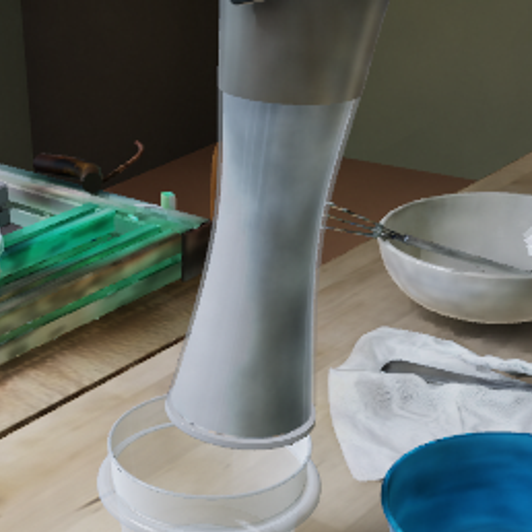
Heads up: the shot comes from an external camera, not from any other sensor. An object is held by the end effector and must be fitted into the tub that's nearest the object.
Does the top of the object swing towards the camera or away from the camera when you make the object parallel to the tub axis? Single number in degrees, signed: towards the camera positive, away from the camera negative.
2

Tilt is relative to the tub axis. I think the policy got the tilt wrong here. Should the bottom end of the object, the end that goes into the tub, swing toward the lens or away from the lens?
away

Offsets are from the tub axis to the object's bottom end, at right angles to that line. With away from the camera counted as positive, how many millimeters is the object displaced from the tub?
4.0 mm

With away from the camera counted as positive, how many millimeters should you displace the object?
-4.0 mm
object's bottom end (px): (239, 412)
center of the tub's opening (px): (208, 439)
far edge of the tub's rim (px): (211, 391)
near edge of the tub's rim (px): (204, 495)
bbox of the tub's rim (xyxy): [111, 392, 308, 494]
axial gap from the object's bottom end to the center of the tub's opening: 11.1 mm
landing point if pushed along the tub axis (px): (238, 435)
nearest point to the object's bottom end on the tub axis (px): (208, 417)
